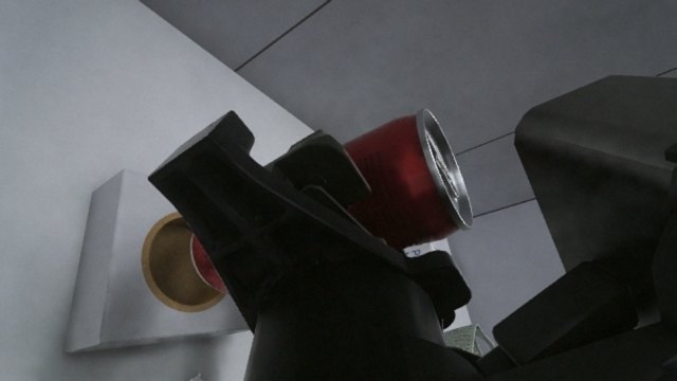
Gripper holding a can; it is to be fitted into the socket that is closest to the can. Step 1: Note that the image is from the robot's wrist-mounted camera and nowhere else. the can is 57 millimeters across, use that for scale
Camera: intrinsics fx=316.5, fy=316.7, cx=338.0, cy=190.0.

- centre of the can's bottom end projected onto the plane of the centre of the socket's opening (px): (203, 259)

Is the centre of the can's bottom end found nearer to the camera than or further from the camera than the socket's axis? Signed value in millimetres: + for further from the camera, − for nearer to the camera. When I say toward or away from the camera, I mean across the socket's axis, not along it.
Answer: 6.1

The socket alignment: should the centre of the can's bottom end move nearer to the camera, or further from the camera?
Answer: nearer
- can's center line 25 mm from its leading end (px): (252, 241)
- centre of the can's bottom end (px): (225, 251)

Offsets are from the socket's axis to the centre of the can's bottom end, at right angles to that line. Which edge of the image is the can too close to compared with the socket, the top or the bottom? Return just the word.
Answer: bottom
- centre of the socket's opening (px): (194, 258)
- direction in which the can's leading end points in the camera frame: [-0.82, 0.33, 0.46]

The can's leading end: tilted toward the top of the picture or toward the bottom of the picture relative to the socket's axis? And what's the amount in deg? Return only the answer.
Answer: 1° up

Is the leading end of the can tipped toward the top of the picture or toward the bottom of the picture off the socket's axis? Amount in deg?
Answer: 1° up
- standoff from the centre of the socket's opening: 22.2 mm
